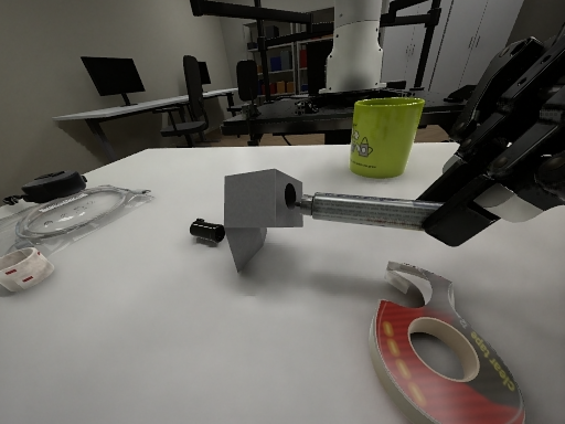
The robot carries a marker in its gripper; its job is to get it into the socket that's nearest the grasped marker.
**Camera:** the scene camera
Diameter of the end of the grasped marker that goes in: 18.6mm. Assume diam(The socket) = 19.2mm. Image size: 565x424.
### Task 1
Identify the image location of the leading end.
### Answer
[294, 203]
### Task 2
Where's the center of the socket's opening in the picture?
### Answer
[290, 196]
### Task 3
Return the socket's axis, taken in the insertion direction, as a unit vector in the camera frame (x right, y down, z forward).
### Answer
[-0.89, 0.03, 0.46]
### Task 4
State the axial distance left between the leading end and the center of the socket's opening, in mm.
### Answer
3.1 mm
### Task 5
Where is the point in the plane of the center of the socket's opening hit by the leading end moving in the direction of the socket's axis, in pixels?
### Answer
[290, 203]
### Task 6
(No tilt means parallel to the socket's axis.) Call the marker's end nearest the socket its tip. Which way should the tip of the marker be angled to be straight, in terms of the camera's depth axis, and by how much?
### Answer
Away from the camera, 14°
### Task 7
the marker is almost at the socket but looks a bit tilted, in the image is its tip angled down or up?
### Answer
its tip is angled up.
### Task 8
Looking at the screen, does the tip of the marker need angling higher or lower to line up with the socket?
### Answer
Lower
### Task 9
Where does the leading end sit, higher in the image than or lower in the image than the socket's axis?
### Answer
lower
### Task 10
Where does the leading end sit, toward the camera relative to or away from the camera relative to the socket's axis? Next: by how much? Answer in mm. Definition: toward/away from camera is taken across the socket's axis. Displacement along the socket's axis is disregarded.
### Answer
toward, 1.7 mm
